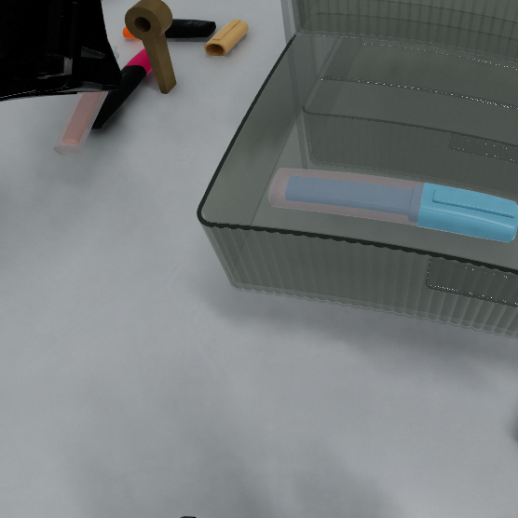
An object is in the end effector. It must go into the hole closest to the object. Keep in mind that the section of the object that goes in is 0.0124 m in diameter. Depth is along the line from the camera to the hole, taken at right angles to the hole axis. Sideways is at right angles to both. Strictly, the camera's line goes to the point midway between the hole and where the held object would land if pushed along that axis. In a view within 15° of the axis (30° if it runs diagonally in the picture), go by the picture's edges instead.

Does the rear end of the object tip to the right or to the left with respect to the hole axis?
right

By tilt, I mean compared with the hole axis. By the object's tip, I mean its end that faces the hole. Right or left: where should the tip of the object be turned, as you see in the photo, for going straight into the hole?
right

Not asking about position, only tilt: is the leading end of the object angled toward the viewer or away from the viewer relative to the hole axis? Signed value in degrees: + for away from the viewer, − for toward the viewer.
-3

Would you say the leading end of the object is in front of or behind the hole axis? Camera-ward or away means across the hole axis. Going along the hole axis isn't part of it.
in front
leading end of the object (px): (115, 46)
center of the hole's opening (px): (142, 24)
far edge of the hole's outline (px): (137, 28)
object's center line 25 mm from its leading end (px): (101, 72)
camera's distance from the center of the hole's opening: 43.4 cm
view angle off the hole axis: 48°
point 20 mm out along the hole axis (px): (127, 38)
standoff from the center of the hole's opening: 34.5 mm
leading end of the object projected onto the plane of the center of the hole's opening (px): (143, 21)
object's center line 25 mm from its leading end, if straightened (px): (94, 66)
